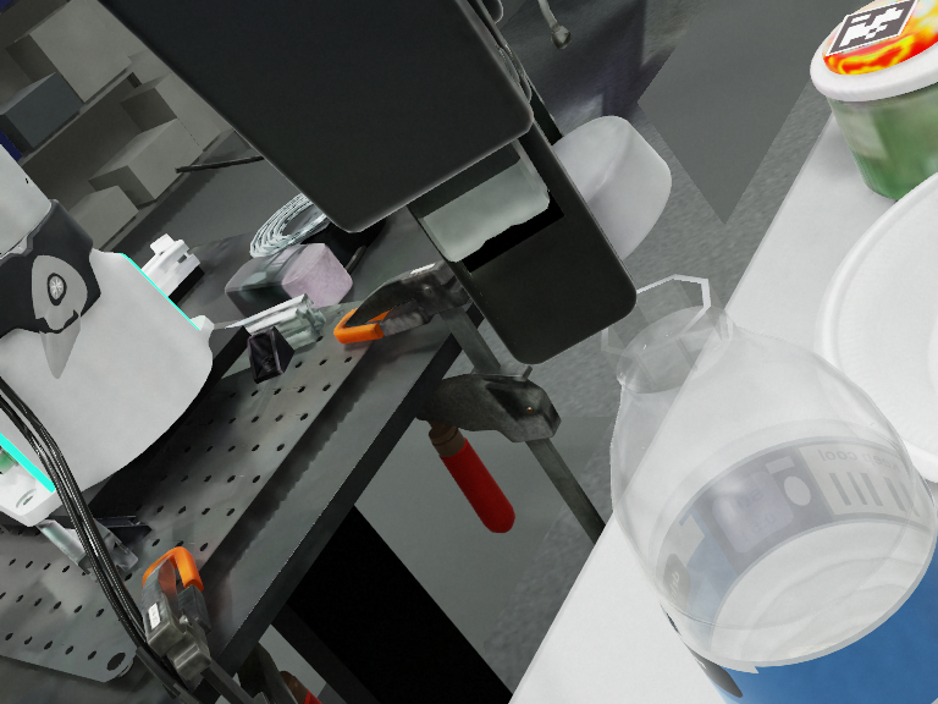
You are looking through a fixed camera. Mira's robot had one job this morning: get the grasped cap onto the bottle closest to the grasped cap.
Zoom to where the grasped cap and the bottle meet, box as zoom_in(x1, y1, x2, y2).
zoom_in(420, 50, 930, 560)
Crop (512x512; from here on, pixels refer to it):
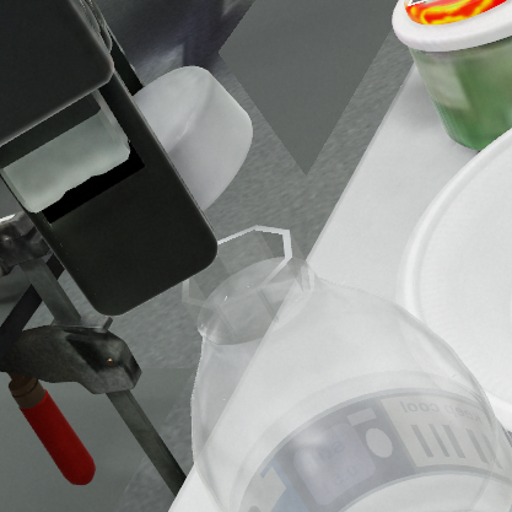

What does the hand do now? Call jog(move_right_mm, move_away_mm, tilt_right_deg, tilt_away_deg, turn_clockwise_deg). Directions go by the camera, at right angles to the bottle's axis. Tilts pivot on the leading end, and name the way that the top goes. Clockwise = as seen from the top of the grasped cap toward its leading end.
jog(0.1, 15.7, 13, 0, 0)
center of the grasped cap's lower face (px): (183, 179)
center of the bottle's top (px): (235, 266)
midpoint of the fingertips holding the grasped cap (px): (144, 232)
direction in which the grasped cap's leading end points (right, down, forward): [0.69, 0.60, 0.41]
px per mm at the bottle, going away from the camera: 2.7
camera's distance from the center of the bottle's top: 21.9 cm
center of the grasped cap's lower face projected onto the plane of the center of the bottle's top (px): (258, 305)
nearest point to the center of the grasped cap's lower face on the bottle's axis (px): (164, 146)
